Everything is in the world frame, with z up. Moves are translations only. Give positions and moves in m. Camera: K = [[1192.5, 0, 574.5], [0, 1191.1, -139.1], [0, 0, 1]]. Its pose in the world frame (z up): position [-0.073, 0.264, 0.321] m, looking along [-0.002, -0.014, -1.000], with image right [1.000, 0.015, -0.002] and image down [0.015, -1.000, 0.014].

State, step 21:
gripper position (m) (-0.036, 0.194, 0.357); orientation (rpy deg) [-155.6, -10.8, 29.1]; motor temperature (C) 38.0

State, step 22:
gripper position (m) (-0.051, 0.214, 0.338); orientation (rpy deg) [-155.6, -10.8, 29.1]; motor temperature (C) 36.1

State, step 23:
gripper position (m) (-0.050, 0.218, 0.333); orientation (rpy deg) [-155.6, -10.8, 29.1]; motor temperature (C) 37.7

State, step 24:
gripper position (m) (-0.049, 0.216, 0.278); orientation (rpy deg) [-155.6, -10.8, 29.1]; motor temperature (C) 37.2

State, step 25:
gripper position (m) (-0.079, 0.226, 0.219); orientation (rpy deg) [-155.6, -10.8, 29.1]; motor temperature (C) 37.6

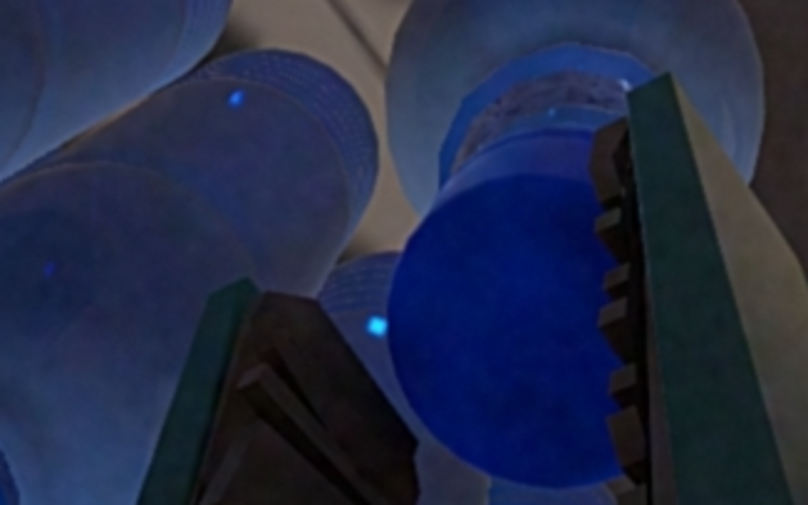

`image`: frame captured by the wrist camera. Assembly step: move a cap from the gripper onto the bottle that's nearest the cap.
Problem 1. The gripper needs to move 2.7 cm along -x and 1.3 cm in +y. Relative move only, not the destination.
(-0.027, 0.013, 0.000)
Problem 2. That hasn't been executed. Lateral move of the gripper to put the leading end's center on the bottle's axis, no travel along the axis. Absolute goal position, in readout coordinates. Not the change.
(-0.079, 0.229, 0.219)
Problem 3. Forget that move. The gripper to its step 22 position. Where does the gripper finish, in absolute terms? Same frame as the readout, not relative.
(-0.051, 0.214, 0.338)
